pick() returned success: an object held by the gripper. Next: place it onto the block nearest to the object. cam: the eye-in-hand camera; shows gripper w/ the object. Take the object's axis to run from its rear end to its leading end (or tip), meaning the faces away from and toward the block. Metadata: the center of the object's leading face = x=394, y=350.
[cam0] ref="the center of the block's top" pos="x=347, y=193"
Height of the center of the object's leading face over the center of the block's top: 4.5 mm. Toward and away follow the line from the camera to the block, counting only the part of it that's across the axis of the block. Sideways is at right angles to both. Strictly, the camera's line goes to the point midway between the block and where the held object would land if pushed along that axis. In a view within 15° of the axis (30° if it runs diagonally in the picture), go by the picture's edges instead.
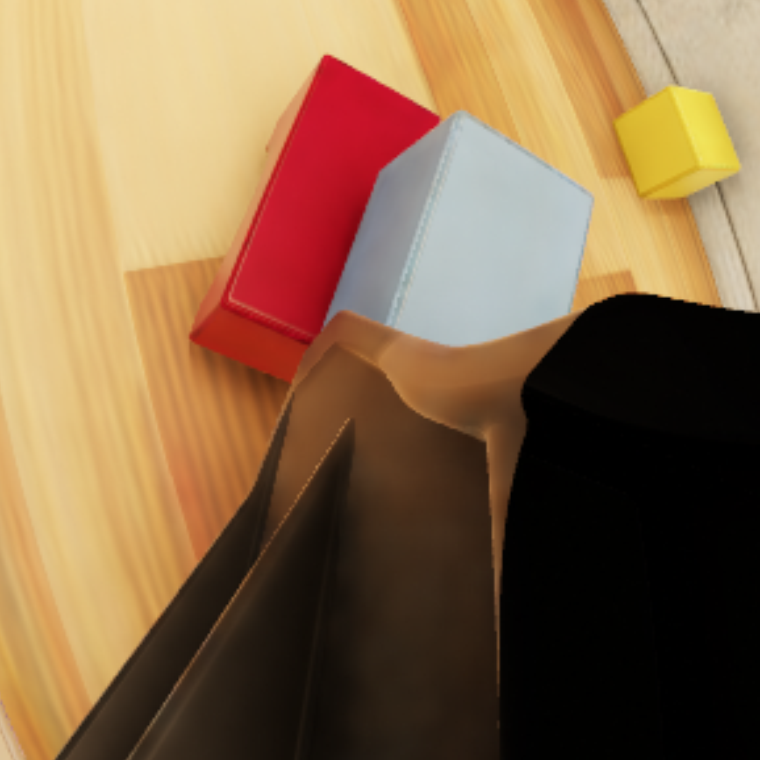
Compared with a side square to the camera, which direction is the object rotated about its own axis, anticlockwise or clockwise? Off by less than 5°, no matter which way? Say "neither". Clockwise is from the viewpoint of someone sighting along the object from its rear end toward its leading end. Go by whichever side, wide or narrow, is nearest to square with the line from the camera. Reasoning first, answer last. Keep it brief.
Across its leading end, its midline runs from x=339, y=518 to x=441, y=202
Square to the camera, that would run from x=430, y=517 to x=357, y=184
So it's rolled about 33° clockwise
=> clockwise
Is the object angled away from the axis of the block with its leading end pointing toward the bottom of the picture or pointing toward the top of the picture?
up
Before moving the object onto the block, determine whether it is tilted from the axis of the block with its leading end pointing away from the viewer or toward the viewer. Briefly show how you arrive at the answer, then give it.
Leading end at x=394, y=350
20 mm back along its center line: x=455, y=336
If it were straight, that would be at x=459, y=323
The difference has a component of 10.3 px toward the viewer
At about 5.57 px/mm, that's 10.3 / 5.57 = 1.8 mm
Its rear end leans asin(1.8 / 20) = 5° that way, so its leading end points away from the viewer
=> away
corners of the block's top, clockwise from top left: x=326, y=48, x=445, y=115, x=374, y=371, x=218, y=303
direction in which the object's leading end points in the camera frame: [-0.41, 0.11, 0.91]
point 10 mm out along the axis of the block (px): x=371, y=171
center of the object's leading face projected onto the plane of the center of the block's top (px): x=382, y=355
